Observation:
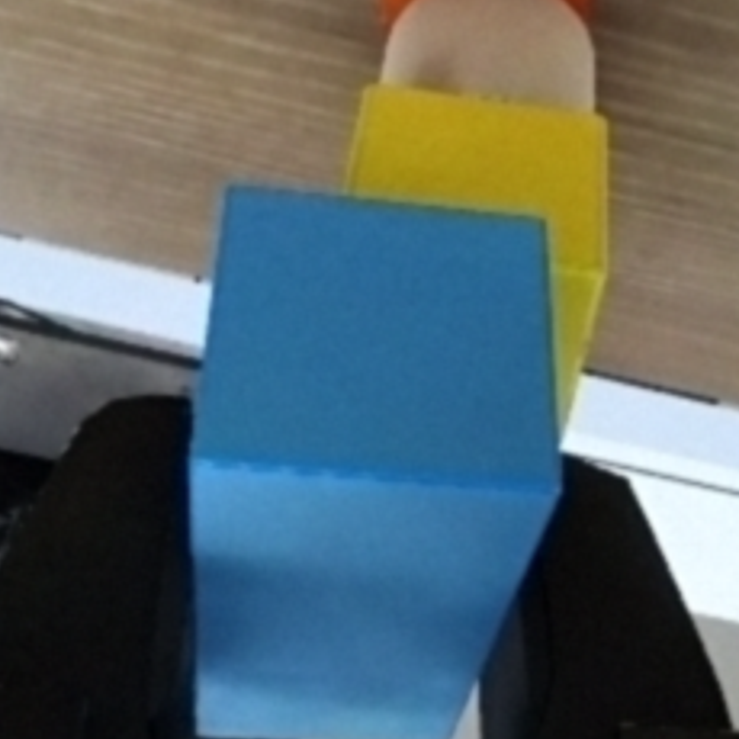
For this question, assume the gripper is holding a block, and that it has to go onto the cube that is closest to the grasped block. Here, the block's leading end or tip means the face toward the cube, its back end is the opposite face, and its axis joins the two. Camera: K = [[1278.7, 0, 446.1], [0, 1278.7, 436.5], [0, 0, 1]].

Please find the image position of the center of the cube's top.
(456, 352)
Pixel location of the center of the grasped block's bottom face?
(360, 390)
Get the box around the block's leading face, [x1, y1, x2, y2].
[221, 181, 552, 532]
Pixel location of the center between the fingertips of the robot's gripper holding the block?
(353, 473)
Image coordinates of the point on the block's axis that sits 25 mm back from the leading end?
(350, 593)
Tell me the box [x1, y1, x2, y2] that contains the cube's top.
[323, 233, 610, 453]
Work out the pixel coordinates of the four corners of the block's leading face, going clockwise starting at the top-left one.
(225, 181), (552, 216), (451, 532), (221, 515)
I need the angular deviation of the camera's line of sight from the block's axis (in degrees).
55 deg
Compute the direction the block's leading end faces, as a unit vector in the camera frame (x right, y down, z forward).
[0.00, -0.84, 0.55]
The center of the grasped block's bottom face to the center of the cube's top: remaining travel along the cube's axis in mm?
6 mm
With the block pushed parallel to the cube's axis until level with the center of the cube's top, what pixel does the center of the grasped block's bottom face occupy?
(366, 353)
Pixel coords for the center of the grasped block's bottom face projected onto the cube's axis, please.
(451, 389)
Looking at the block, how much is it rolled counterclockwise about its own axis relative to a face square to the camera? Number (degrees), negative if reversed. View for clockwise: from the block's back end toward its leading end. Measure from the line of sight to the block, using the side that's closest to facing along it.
-4
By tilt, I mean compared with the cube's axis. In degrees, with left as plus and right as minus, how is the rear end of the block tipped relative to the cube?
-6°
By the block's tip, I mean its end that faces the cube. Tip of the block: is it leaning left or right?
Left.
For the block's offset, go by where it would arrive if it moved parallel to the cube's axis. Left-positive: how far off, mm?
10 mm
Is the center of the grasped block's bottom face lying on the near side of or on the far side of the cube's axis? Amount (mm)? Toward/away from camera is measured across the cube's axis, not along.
far side, 2 mm
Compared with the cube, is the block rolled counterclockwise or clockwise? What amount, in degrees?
clockwise, 4 deg
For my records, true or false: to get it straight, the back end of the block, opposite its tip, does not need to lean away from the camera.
True
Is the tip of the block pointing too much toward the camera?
Yes
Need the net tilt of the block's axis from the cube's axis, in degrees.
10 deg
